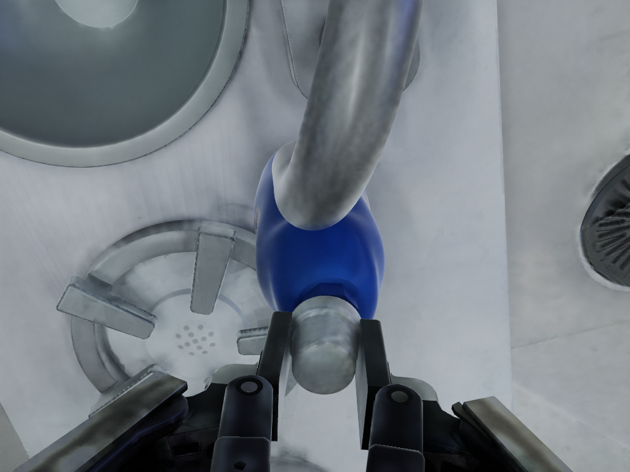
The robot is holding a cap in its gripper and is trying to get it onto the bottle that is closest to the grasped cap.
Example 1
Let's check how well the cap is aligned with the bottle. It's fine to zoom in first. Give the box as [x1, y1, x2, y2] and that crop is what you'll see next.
[250, 270, 360, 380]
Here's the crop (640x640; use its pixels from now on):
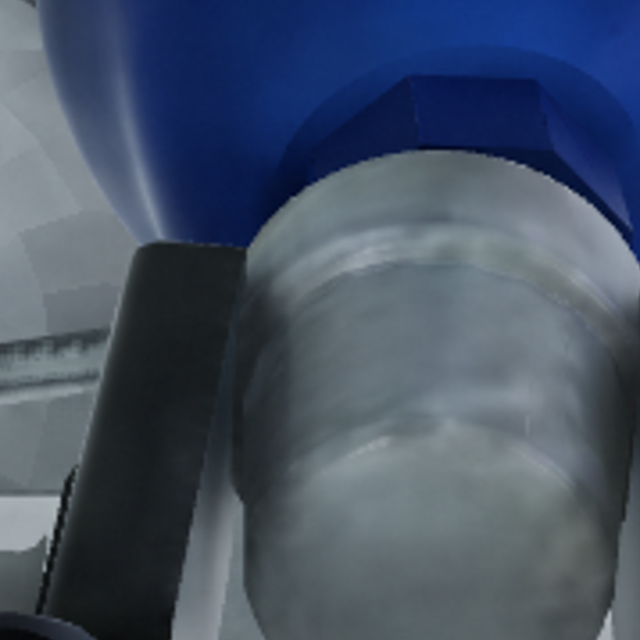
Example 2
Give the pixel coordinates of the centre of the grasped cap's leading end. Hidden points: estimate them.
(440, 334)
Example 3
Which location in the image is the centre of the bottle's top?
(470, 281)
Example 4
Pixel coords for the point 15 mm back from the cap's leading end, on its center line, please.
(434, 488)
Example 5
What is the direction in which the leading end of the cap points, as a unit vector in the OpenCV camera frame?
[0.03, -0.41, 0.91]
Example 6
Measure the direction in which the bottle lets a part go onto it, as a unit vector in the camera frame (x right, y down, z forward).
[-0.08, -0.42, 0.90]
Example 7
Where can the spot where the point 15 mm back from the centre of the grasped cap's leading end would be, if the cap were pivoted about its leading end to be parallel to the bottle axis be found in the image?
(466, 491)
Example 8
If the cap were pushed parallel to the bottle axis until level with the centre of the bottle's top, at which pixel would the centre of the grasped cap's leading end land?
(431, 283)
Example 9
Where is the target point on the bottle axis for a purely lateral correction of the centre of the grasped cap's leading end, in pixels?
(479, 332)
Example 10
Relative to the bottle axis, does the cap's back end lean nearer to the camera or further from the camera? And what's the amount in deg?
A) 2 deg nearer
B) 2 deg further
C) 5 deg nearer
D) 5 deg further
A
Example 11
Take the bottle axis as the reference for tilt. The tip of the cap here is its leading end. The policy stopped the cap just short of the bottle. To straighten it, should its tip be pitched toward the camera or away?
Its tip should be pitched toward the camera.
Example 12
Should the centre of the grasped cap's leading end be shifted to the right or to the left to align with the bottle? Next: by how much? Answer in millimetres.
right, 2.3 mm
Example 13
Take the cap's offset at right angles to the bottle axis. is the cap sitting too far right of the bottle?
no
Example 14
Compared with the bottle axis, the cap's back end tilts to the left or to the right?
left
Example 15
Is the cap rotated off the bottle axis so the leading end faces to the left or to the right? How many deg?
right, 6 deg
